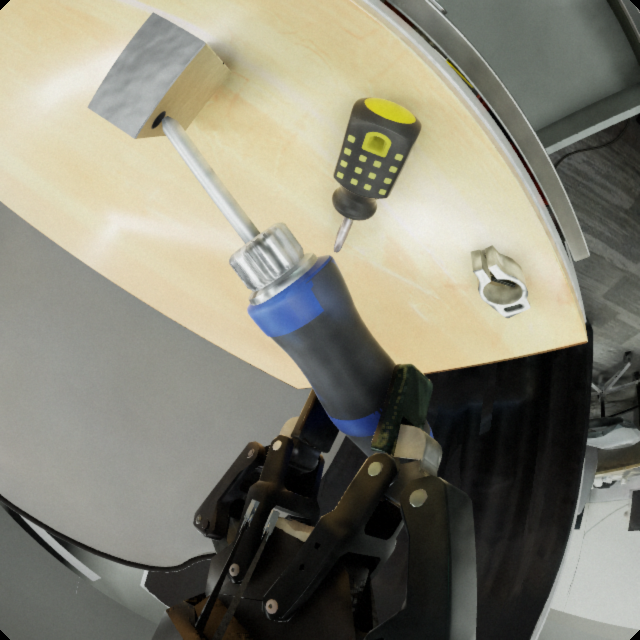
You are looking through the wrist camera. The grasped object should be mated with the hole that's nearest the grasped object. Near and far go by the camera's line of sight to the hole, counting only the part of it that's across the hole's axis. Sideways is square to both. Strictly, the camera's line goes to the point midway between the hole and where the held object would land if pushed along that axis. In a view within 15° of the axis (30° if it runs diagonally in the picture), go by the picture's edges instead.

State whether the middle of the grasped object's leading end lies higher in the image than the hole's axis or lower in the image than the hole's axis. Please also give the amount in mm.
2 mm higher

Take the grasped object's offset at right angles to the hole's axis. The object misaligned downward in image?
No

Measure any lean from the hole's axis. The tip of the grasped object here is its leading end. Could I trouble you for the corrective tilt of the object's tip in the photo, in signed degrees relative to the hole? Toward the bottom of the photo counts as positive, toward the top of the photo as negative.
+17.3°

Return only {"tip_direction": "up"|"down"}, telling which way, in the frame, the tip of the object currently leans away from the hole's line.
{"tip_direction": "up"}

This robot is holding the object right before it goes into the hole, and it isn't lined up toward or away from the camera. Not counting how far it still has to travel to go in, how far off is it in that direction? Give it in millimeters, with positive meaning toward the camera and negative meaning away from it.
+4 mm

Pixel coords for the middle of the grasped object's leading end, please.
(165, 118)

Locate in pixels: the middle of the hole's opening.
(158, 120)

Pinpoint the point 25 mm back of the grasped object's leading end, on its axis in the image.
(199, 168)

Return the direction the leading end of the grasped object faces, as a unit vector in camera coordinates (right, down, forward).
[-0.54, -0.77, -0.33]

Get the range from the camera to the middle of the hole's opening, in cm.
12.7 cm

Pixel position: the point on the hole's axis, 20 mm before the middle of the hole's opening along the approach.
(198, 147)

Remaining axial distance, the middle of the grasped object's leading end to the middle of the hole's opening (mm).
3 mm

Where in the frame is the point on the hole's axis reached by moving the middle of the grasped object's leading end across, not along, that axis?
(164, 124)

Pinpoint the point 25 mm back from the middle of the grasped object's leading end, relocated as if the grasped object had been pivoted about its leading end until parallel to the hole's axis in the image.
(217, 155)

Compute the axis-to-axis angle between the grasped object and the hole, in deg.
20.2
